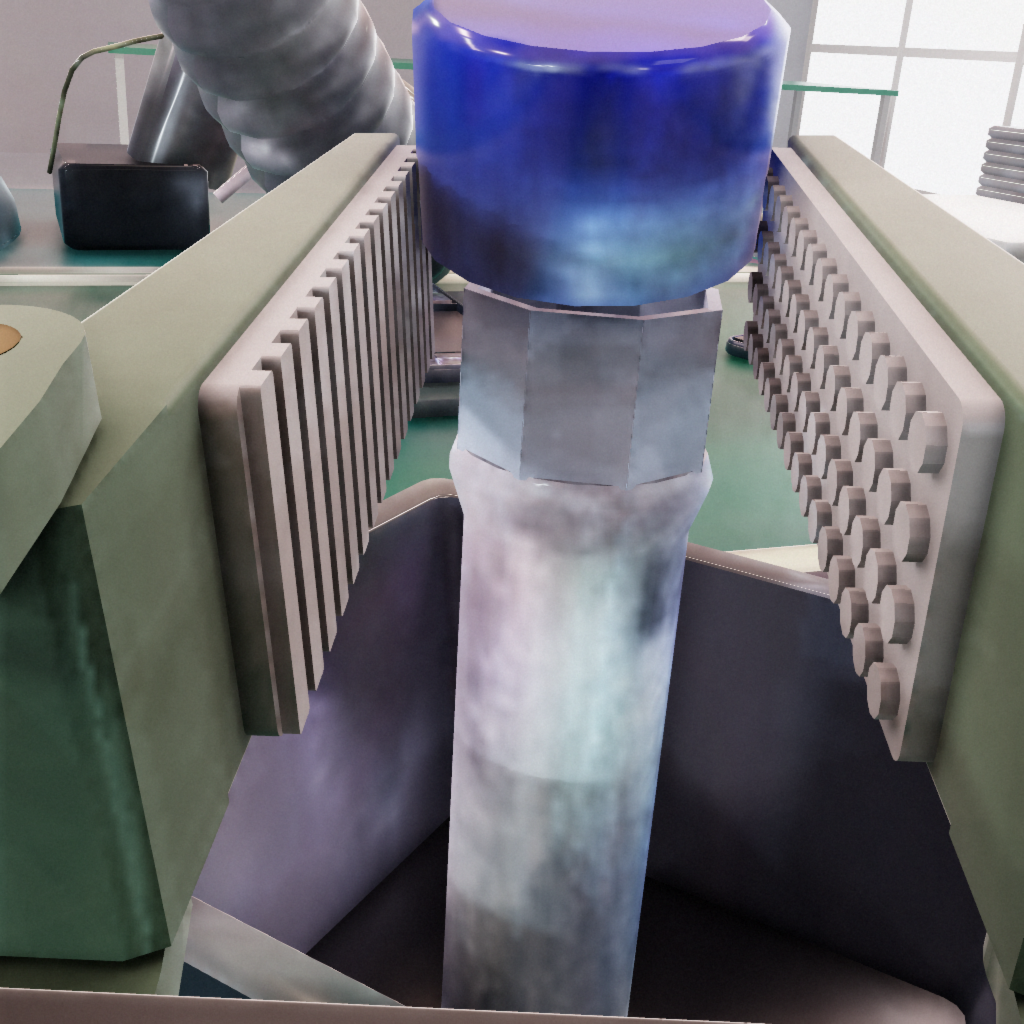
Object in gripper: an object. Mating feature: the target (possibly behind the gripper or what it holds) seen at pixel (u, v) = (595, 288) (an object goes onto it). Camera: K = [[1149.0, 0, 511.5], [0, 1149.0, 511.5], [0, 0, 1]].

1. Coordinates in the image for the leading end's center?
(587, 226)
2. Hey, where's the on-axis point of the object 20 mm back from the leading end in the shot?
(599, 20)
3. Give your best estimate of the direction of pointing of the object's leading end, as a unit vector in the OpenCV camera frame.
[-0.02, 0.78, 0.62]
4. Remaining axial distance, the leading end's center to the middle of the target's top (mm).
7.2 mm
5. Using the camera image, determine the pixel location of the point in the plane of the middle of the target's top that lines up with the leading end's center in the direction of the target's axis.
(581, 296)
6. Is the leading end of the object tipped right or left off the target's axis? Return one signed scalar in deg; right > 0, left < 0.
1
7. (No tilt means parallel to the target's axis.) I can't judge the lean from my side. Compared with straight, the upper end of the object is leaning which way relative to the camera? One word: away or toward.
toward
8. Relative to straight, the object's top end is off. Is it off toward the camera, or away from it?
toward
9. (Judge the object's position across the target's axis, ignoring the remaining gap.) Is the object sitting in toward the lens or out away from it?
in
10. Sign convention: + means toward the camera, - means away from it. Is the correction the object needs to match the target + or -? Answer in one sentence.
The correction is -.
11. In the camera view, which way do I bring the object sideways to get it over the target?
To the right
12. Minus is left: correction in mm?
1.4 mm
